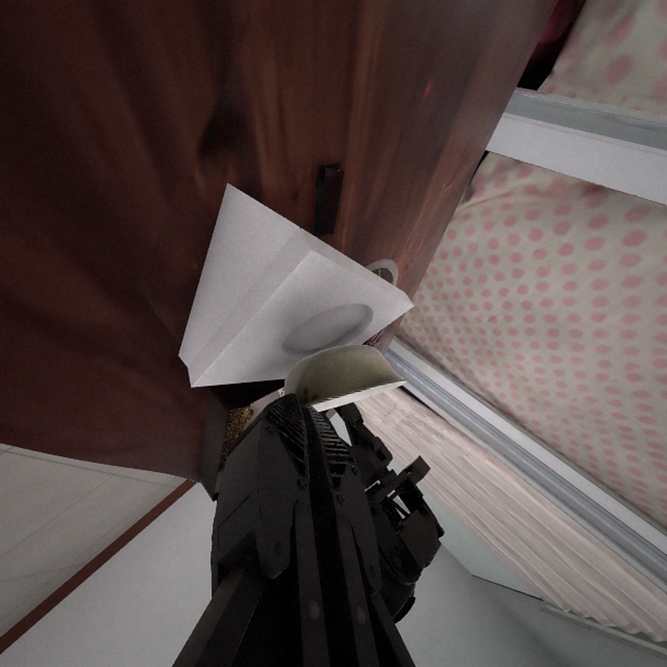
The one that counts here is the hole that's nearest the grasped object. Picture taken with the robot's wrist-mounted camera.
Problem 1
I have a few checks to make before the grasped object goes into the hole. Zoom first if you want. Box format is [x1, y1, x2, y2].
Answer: [200, 210, 400, 410]
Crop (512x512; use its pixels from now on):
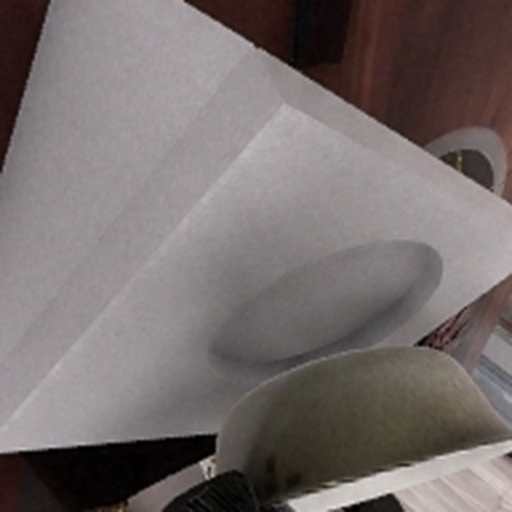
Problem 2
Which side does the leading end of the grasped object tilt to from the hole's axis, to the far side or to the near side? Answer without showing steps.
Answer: near side
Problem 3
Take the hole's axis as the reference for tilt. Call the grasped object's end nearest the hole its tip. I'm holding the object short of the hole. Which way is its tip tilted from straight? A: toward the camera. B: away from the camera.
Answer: A
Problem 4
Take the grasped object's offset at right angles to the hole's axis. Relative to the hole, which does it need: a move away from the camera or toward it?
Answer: toward
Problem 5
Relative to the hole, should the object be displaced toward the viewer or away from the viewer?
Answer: Toward the viewer
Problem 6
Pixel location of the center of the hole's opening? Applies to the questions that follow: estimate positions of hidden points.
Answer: (329, 321)
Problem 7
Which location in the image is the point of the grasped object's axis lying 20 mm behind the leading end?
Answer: (348, 430)
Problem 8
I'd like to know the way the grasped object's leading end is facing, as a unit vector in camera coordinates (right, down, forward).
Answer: [-0.27, -0.90, 0.34]
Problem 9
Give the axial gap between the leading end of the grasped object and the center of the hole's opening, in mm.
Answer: 15.0
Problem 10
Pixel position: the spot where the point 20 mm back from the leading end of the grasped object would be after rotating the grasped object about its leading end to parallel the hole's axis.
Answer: (356, 426)
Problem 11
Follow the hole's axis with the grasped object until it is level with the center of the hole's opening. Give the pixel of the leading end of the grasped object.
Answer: (316, 339)
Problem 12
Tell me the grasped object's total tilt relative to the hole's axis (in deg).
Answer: 10
